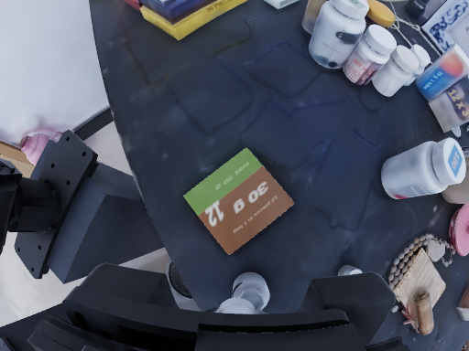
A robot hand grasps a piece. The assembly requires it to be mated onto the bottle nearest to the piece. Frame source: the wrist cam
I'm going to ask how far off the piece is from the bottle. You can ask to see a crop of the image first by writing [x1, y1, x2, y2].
[210, 251, 310, 351]
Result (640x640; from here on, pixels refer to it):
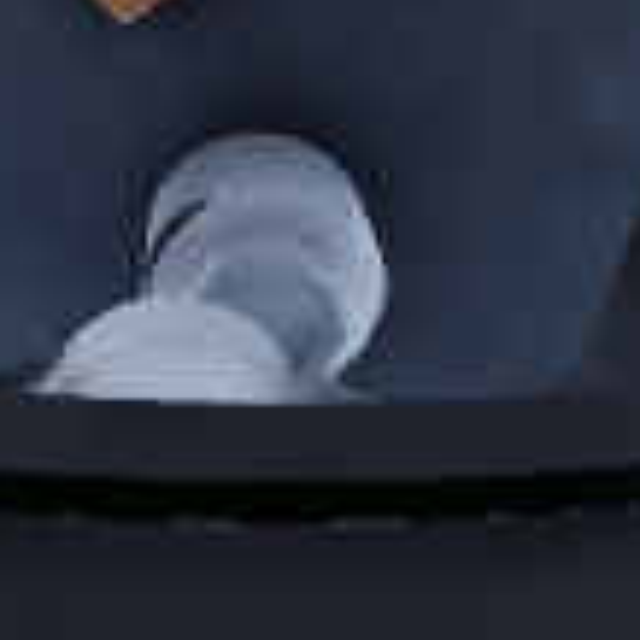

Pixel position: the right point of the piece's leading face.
(293, 384)

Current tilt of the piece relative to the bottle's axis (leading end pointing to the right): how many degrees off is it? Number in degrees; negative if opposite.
2

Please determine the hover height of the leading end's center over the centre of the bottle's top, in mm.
14

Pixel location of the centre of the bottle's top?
(271, 331)

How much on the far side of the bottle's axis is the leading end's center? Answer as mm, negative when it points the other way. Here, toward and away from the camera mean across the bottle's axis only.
1

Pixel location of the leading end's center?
(173, 393)

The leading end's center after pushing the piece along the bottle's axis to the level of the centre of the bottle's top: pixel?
(173, 346)

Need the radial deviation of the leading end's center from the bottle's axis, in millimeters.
12
